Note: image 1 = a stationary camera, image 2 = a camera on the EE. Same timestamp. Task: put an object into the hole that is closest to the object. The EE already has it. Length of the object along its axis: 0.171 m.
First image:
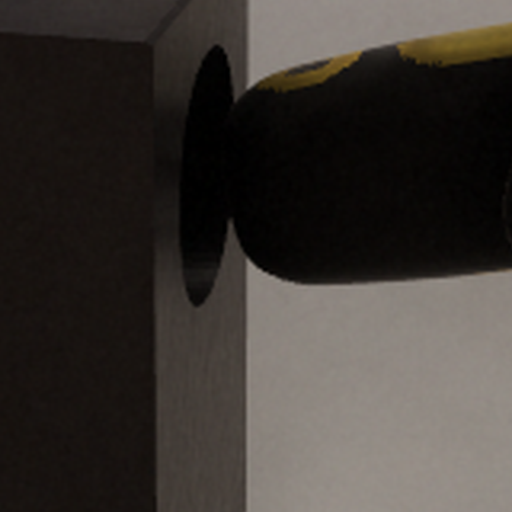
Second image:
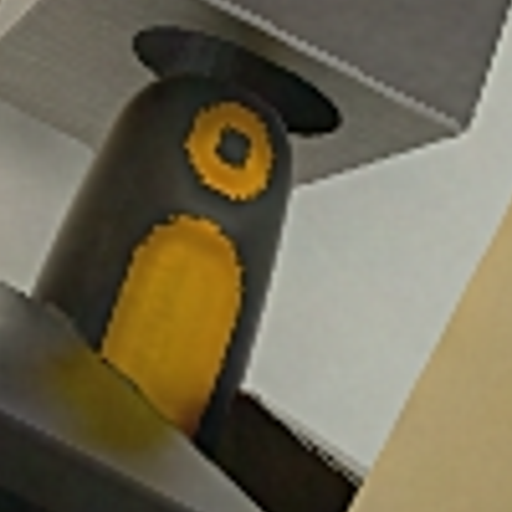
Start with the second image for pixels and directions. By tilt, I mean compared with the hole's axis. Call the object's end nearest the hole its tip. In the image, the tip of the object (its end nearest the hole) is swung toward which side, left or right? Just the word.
left
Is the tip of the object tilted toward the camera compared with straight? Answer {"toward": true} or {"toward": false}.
{"toward": false}
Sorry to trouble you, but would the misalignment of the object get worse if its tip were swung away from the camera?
Yes
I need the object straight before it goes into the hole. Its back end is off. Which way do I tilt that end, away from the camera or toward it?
Away from the camera.
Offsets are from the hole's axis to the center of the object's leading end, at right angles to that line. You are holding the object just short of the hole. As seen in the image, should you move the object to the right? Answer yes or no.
Yes
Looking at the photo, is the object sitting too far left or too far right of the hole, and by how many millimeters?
Too far left, 1 mm
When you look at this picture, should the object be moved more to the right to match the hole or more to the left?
right
